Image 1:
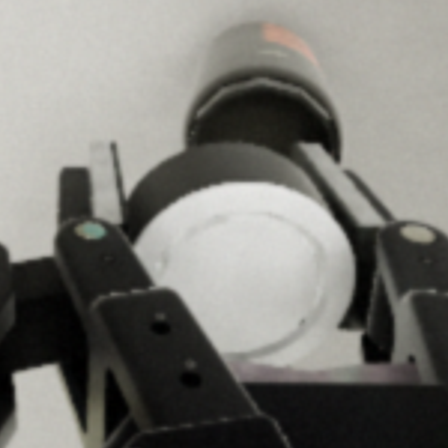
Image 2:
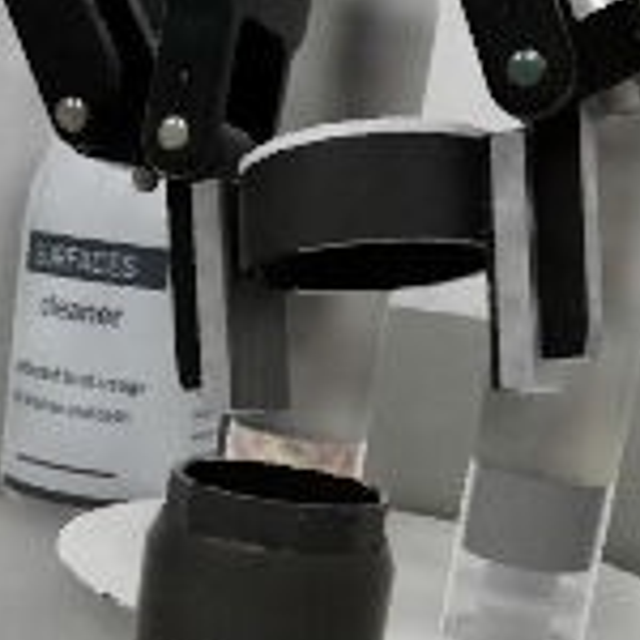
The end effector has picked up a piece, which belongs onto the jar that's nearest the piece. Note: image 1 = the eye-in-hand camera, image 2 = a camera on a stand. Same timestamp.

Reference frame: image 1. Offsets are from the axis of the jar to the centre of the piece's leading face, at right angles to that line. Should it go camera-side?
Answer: Yes.
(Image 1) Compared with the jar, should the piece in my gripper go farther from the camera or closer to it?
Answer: It should go closer to the camera.
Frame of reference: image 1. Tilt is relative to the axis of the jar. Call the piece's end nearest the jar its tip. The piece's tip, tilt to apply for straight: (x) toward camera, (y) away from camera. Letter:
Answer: y
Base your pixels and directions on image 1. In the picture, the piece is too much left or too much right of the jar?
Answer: Too much left
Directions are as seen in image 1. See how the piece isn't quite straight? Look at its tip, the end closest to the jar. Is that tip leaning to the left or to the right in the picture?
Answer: Left
